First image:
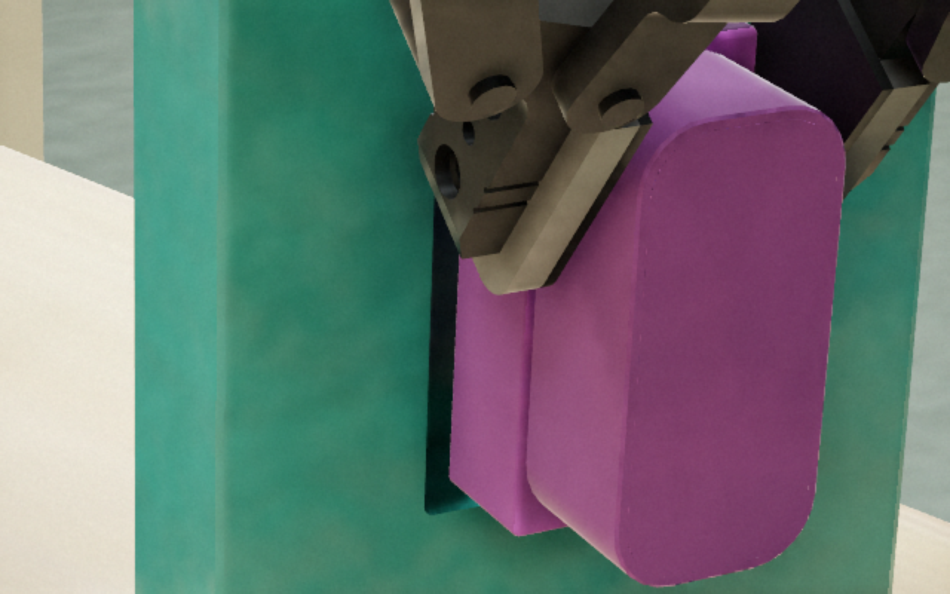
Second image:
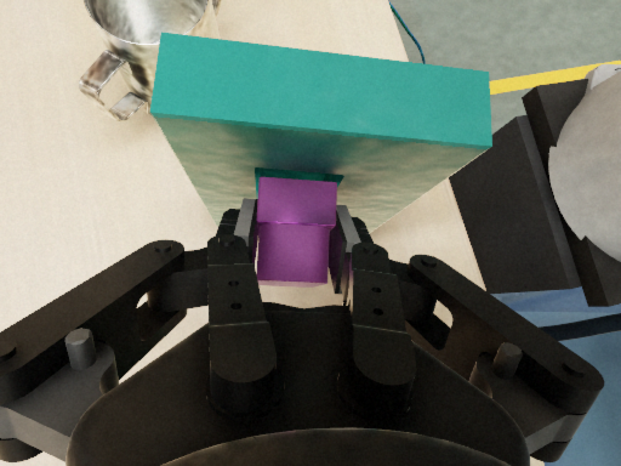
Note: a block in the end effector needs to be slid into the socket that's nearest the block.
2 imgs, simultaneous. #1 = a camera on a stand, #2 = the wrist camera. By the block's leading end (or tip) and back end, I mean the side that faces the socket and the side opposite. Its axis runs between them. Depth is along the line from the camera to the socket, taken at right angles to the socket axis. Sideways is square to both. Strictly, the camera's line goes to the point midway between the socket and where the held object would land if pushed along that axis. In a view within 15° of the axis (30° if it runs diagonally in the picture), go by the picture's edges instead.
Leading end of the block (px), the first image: x=564, y=237
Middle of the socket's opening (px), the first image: x=556, y=250
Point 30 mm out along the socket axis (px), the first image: x=677, y=332
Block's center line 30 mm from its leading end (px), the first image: x=689, y=323
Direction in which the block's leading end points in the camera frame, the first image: [-0.48, -0.36, 0.80]
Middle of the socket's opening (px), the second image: x=293, y=195
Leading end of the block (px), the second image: x=293, y=199
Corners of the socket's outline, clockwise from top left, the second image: x=254, y=167, x=345, y=175, x=320, y=215, x=257, y=210
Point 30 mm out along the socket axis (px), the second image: x=290, y=258
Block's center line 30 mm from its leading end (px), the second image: x=290, y=263
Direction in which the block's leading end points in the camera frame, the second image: [0.04, -0.98, 0.17]
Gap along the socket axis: 2.7 mm
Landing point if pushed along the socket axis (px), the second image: x=293, y=194
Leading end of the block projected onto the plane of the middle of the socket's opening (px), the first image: x=554, y=230

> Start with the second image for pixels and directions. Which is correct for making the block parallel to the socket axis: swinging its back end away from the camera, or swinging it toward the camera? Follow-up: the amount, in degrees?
Toward, 1°

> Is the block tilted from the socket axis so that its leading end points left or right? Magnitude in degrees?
Left, 1°

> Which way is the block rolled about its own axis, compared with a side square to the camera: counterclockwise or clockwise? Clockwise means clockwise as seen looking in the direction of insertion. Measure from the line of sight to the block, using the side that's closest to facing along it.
Clockwise

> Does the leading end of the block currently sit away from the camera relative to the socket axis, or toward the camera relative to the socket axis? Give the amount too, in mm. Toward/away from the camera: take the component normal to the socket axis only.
Toward, 2.8 mm

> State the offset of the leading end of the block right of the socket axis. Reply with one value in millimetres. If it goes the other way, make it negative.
-0.2

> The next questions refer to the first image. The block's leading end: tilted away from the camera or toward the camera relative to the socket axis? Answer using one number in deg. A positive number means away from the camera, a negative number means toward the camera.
-1

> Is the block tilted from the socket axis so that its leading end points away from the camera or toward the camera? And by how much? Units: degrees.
Toward, 1°
